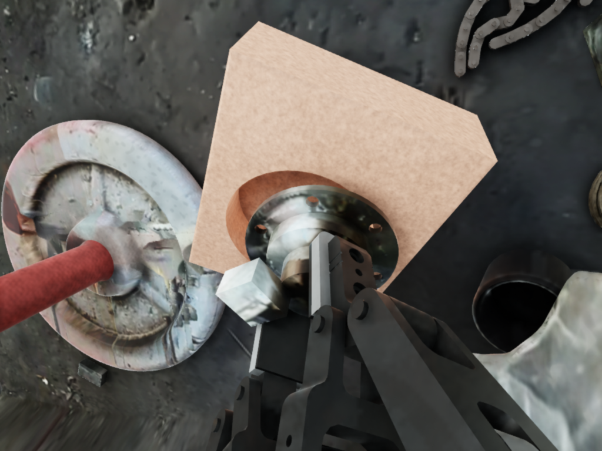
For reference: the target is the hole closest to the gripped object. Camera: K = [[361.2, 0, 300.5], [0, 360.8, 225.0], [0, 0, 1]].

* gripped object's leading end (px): (320, 247)
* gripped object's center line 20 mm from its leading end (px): (315, 279)
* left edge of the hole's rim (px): (225, 218)
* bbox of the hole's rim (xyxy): [226, 170, 373, 282]
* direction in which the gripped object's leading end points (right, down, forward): [0.15, -0.63, 0.76]
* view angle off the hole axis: 44 deg
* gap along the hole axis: 10 mm
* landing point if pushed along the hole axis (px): (323, 232)

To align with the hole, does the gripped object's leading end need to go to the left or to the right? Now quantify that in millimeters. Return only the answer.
left, 12 mm

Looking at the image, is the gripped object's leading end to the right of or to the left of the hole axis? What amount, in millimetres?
right, 12 mm

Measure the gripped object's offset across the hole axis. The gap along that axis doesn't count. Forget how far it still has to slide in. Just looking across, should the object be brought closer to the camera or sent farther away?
farther away

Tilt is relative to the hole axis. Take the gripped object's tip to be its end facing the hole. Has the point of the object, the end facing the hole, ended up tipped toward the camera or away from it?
Away from it

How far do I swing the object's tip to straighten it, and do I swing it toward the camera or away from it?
2°, toward the camera
